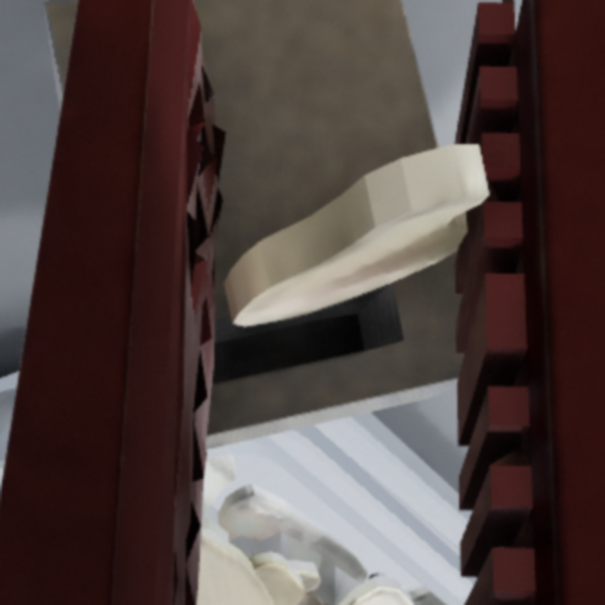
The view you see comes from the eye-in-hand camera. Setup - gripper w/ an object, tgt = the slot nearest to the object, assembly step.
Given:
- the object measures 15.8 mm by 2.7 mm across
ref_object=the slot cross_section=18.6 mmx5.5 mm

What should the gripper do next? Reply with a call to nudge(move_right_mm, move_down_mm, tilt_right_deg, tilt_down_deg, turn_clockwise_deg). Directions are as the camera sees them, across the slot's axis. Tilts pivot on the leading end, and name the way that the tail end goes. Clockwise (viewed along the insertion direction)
nudge(0.3, 0.3, 0, 0, 6)
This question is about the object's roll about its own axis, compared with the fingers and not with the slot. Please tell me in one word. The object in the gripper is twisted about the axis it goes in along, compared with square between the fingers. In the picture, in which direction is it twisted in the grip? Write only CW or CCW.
CCW
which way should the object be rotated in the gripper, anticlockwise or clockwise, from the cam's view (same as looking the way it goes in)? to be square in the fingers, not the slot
clockwise
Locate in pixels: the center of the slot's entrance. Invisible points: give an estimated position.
(295, 333)
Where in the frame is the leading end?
(330, 286)
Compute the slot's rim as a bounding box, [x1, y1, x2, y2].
[181, 279, 407, 389]
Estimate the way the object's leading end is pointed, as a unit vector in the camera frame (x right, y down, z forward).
[-0.12, 0.21, 0.97]
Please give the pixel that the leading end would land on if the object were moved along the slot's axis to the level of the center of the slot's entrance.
(291, 329)
